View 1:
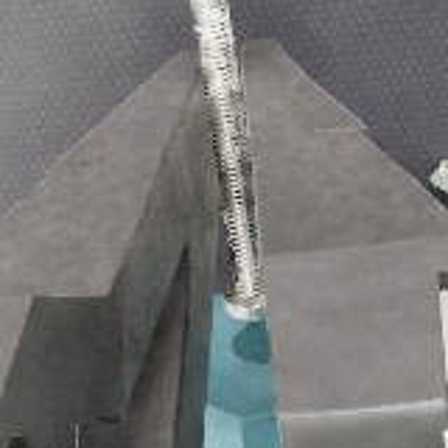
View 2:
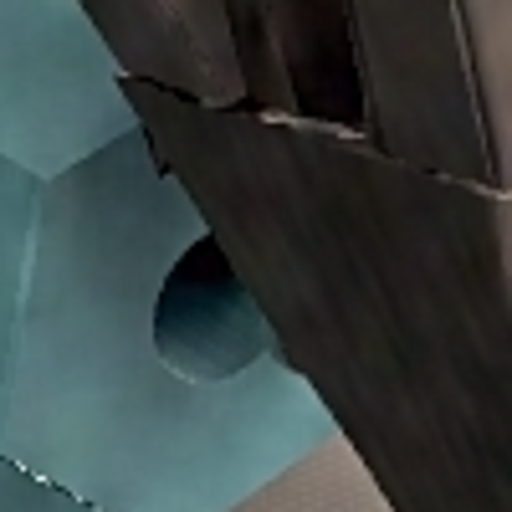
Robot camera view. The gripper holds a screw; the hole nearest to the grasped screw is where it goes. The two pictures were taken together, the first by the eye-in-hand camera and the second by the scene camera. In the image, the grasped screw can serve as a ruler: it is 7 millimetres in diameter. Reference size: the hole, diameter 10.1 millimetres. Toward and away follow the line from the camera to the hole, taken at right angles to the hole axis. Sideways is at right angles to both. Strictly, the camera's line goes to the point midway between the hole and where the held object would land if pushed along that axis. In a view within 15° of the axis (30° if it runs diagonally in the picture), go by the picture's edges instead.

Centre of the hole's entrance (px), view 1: [273, 340]
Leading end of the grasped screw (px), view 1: [255, 310]
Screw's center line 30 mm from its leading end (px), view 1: [220, 75]
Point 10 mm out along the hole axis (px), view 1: [262, 264]
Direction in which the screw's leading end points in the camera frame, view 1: [0.12, 0.90, 0.41]
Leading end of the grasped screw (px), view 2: [297, 304]
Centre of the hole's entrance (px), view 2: [224, 303]
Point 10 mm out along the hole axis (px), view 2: [333, 372]
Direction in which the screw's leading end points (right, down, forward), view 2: [-0.60, -0.33, 0.73]
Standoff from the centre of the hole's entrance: 5.0 mm
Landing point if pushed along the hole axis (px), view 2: [243, 272]
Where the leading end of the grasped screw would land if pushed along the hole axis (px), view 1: [261, 348]
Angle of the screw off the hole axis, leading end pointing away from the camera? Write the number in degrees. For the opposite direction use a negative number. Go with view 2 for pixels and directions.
2
